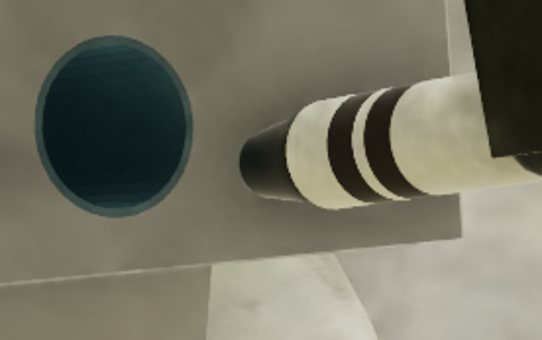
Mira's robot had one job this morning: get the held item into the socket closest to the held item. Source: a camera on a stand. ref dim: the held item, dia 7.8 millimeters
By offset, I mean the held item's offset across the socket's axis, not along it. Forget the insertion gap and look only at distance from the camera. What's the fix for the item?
Move it toward the camera.
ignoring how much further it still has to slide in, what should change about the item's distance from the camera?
make it closer
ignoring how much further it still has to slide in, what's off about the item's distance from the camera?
it's too far
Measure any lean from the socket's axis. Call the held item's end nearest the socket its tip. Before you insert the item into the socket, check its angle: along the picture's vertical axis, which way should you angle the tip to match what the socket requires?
Up
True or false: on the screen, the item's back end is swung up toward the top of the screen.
True
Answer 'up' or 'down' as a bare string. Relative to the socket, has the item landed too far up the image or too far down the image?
down
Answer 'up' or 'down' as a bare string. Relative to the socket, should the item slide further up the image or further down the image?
up
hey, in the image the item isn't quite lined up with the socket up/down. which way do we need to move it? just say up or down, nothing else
up
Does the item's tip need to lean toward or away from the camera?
It needs to lean away from the camera.
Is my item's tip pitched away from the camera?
No.
